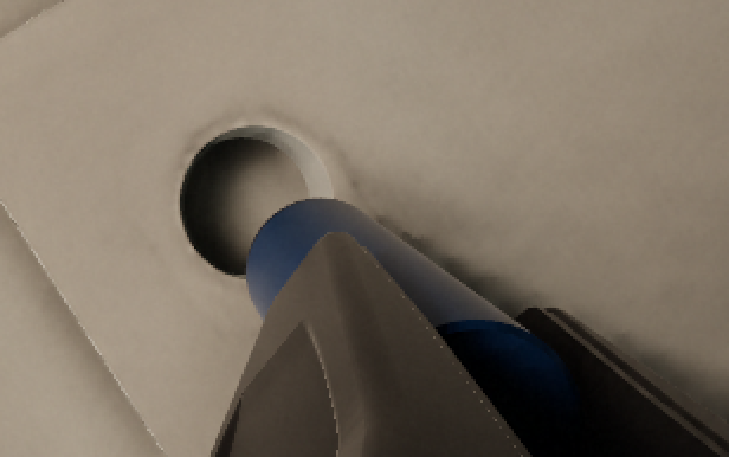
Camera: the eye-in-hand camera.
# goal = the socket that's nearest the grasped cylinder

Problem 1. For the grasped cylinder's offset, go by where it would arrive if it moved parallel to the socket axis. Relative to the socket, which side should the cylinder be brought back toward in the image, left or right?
Left

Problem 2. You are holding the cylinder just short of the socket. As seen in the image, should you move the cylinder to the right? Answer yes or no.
No

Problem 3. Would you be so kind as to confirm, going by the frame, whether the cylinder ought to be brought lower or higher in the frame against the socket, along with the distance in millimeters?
Higher, 7.3 mm

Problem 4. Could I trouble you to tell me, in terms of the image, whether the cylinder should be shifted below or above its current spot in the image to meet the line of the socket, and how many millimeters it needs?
Above, 7.3 mm
